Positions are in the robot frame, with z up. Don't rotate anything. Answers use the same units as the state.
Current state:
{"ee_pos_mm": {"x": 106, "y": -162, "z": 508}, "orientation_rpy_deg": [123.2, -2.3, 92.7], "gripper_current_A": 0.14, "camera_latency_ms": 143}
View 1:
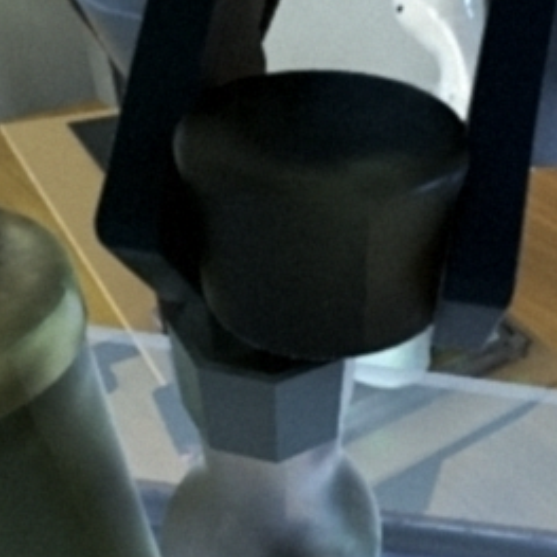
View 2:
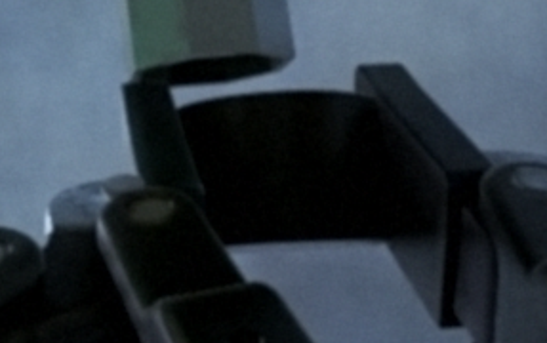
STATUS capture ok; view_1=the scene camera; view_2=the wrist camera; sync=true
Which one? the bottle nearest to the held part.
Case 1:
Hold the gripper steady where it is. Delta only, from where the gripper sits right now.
{"x": 0, "y": 0, "z": 0}
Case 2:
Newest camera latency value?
143 ms
